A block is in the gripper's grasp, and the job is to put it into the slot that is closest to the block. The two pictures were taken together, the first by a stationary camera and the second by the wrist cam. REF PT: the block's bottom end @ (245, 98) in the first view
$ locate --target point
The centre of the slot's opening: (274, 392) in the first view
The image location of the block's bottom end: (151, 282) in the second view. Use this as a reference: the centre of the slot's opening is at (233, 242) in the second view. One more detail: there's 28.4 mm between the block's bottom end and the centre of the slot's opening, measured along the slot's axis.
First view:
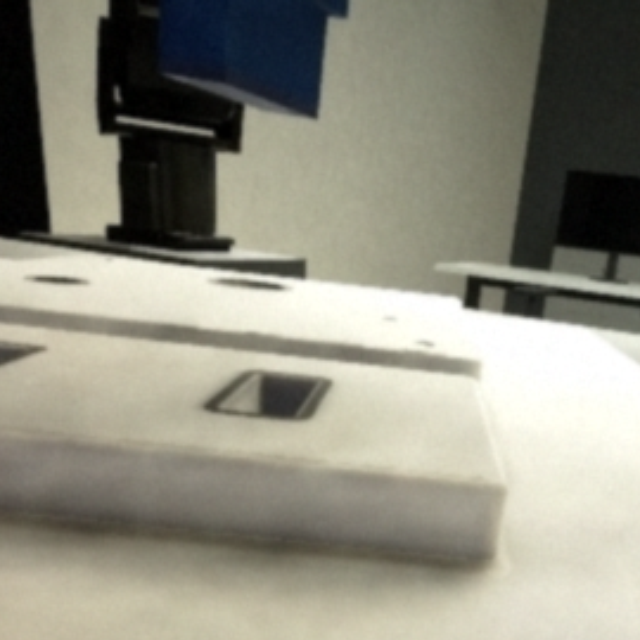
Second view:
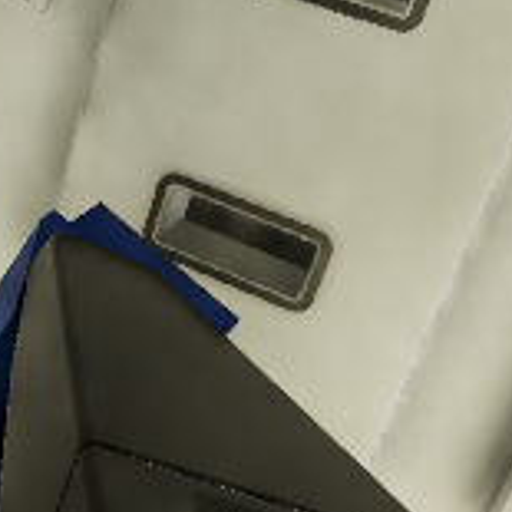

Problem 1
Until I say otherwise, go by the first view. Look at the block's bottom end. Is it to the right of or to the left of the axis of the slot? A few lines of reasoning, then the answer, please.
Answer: Leading end at (245, 98), slot at (274, 392)
Gap along the axis ≈ 28.4 mm
Pushed straight in, it lands at (243, 391)
Its miss has a component of 31.2 px to the left
Scale that way ≈ 9.02 px/mm
Offset = 31.2 / 9.02 = 3.5 mm
Final answer: Left
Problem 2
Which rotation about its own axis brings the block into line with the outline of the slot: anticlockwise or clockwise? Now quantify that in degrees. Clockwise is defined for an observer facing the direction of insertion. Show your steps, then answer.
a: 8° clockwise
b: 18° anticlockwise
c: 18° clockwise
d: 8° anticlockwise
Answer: Across its leading end, its midline runs from (215, 93) to (276, 103)
Matched to the slot, that would run from (211, 91) to (280, 105)
So it's rolled about 18° clockwise
Final answer: b
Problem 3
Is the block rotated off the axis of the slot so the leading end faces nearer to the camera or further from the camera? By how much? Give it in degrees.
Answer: 1° further
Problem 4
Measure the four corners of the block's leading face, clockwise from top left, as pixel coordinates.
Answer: (157, 72), (224, 83), (318, 120), (262, 110)
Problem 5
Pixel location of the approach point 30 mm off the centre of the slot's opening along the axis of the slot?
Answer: (282, 85)
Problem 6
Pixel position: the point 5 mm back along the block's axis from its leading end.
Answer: (249, 37)
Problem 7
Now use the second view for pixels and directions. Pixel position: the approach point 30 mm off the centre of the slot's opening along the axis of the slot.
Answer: (145, 320)
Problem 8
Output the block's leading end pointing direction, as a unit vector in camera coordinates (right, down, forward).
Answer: [0.46, -0.32, 0.83]
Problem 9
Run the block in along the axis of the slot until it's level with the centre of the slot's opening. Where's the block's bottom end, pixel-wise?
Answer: (234, 215)
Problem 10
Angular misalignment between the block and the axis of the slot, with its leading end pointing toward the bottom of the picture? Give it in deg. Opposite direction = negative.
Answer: -3
